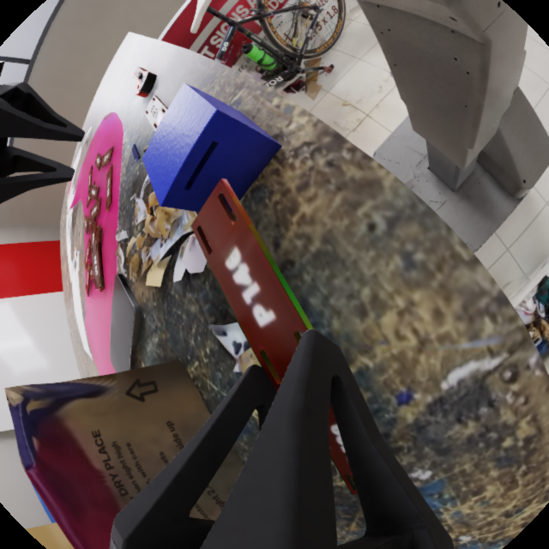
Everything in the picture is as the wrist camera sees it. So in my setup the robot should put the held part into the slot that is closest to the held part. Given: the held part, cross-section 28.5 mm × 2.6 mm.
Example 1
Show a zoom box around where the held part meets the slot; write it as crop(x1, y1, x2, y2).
crop(90, 130, 400, 440)
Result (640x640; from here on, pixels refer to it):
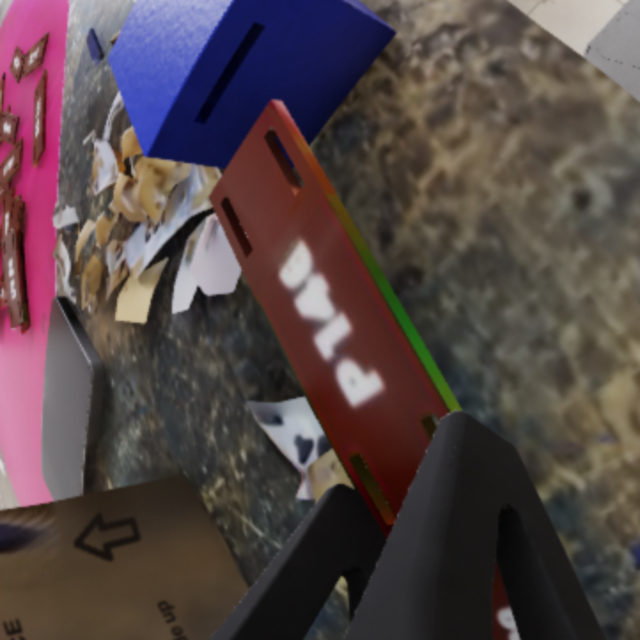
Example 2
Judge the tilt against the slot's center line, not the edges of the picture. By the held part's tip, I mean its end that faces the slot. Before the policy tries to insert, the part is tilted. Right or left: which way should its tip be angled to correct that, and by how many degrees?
Left, 4 degrees
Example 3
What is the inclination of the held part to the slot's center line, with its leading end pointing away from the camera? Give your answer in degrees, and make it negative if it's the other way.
-8
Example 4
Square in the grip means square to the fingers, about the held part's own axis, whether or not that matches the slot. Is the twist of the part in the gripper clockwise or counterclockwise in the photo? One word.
counterclockwise
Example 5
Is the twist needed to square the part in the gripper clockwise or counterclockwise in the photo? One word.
clockwise
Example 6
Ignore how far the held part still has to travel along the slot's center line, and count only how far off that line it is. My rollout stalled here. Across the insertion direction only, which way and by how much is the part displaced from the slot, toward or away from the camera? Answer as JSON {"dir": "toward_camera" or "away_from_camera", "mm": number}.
{"dir": "toward_camera", "mm": 2.1}
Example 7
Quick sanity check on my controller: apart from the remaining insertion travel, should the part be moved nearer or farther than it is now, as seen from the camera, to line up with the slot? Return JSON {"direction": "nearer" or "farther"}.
{"direction": "farther"}
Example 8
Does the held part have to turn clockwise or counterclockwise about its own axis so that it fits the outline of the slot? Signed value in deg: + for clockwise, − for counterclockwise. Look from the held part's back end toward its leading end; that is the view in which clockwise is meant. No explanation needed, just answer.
7
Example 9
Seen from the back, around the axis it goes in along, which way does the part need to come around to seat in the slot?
Clockwise
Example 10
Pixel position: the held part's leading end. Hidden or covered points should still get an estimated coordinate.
[241, 151]
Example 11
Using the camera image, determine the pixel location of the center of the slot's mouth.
[227, 74]
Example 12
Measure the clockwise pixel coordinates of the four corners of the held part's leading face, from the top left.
[271, 99], [281, 100], [218, 196], [208, 197]
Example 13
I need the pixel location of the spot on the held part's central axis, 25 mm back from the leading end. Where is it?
[293, 252]
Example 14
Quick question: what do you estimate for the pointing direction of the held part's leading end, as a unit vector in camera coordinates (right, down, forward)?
[-0.48, -0.84, 0.23]
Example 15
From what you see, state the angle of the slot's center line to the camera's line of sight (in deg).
39
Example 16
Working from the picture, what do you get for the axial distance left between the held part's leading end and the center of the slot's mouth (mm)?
26.5
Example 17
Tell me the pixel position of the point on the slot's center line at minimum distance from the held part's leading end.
[272, 140]
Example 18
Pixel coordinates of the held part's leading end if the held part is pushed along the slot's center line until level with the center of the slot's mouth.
[201, 84]
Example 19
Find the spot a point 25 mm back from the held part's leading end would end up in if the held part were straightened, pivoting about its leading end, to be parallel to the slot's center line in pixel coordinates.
[296, 241]
